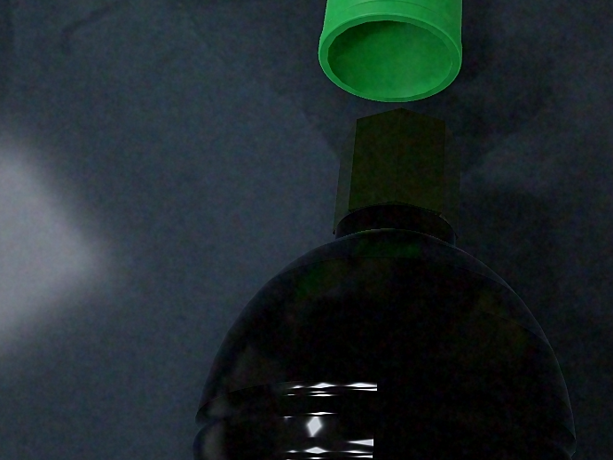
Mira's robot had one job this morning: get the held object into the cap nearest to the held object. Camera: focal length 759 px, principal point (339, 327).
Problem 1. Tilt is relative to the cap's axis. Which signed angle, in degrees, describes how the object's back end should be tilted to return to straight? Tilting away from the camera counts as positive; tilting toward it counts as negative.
+7°

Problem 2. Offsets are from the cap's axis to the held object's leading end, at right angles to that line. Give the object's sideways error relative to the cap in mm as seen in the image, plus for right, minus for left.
+4.0 mm

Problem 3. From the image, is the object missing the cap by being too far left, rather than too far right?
No

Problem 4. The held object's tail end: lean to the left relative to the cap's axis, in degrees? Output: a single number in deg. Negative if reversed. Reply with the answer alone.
-1

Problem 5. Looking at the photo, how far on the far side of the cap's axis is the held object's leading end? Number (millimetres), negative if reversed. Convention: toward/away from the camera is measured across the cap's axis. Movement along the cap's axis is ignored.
4.6

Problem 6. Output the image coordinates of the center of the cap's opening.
(389, 62)

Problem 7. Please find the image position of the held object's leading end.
(400, 147)

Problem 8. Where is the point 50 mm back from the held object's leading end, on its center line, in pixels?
(386, 369)

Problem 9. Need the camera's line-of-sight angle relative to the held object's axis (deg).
53 degrees

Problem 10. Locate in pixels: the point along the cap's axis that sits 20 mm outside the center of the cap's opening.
(381, 146)

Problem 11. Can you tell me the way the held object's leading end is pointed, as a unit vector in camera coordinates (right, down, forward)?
[0.08, -0.91, 0.40]

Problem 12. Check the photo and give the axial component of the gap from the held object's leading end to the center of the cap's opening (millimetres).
17.3 mm

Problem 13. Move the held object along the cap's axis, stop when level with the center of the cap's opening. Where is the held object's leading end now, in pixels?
(406, 76)

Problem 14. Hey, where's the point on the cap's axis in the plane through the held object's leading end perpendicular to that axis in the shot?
(382, 134)
